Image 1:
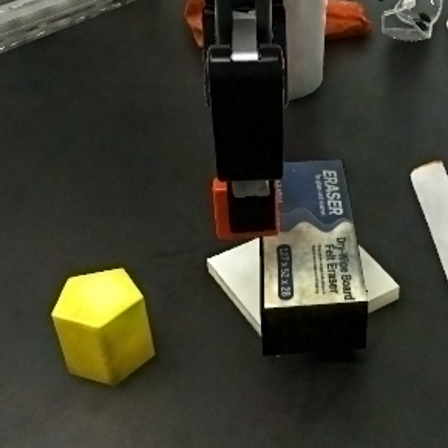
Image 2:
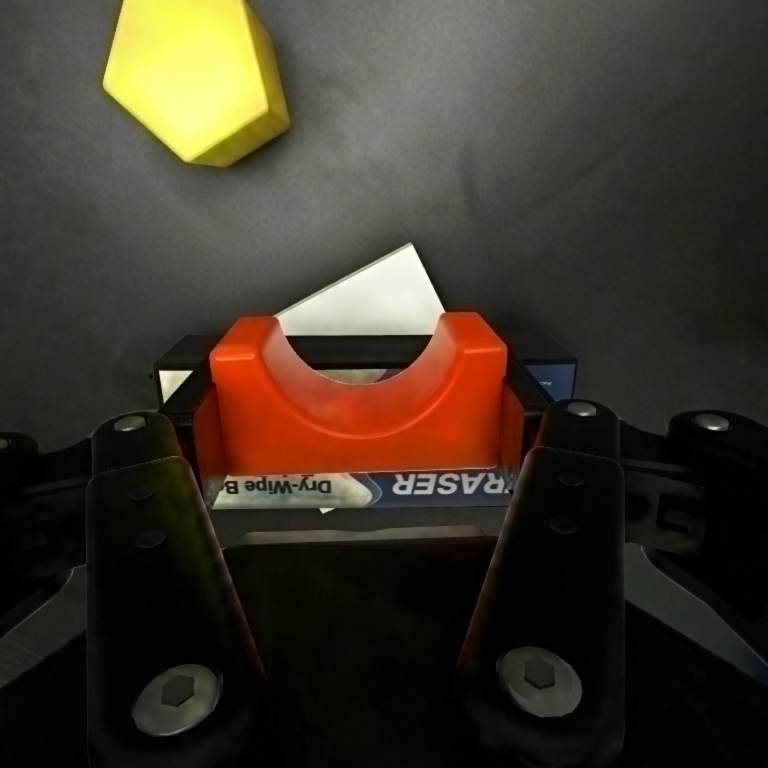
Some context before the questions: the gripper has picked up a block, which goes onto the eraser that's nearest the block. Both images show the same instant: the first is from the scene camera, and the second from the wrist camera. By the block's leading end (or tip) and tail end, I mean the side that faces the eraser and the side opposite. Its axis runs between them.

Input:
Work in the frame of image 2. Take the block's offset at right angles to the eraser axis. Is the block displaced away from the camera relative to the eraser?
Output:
No
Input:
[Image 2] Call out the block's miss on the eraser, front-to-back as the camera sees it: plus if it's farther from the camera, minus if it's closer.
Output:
-30.0 mm
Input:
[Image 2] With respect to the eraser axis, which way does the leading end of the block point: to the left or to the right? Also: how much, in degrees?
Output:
1° left
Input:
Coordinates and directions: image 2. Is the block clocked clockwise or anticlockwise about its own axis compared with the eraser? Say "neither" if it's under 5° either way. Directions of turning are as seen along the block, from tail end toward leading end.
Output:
neither
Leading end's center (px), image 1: (247, 203)
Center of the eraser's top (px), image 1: (307, 226)
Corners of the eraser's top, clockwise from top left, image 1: (257, 163), (343, 158), (370, 305), (260, 314)
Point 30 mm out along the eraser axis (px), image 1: (305, 179)
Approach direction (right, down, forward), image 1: [-0.02, 0.81, 0.59]
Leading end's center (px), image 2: (361, 367)
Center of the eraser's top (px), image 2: (365, 440)
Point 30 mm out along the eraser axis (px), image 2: (364, 492)
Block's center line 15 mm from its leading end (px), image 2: (361, 389)
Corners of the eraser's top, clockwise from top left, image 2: (146, 363), (578, 361), (558, 507), (171, 512)
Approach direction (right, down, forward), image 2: [-0.03, -0.35, 0.94]
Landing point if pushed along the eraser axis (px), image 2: (361, 348)
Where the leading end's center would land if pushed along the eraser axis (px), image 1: (250, 230)
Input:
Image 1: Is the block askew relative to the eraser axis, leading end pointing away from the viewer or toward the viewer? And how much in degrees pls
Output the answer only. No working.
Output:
1° toward
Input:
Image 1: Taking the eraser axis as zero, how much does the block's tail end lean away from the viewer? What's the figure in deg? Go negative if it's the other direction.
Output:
+1
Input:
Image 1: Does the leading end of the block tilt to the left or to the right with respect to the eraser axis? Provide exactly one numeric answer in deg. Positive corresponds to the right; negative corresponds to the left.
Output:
-1
